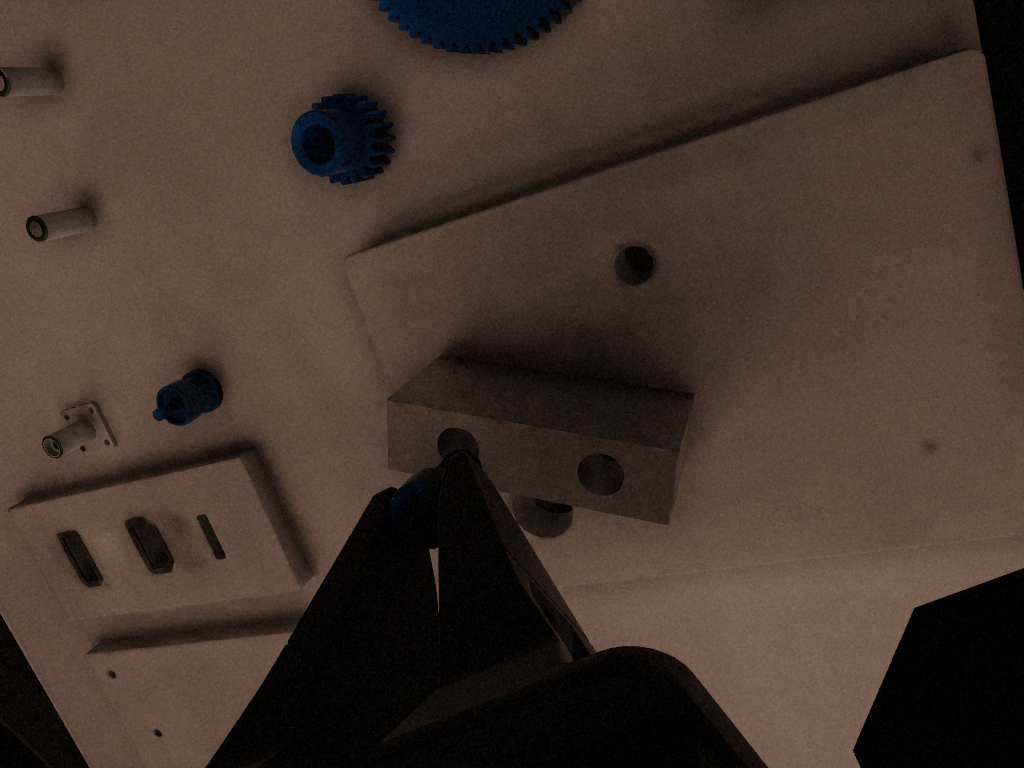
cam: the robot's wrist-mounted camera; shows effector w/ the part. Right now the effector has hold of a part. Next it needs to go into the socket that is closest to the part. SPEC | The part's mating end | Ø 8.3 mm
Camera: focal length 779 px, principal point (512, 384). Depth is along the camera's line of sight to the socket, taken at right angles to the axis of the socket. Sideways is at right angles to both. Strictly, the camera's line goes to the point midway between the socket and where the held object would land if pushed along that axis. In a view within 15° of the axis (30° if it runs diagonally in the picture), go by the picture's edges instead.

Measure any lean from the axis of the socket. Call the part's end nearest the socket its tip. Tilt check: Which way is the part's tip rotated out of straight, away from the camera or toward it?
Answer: The tip is rotated 12° away from the camera.
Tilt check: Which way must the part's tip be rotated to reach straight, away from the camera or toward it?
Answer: The tip must be rotated 12° toward the camera.
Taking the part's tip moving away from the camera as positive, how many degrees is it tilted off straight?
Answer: 12°
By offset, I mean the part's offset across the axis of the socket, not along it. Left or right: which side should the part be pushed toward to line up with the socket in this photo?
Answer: left
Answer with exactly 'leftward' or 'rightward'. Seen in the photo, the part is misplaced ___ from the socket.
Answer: rightward
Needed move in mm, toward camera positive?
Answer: -5.3 mm
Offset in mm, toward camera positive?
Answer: 5.3 mm
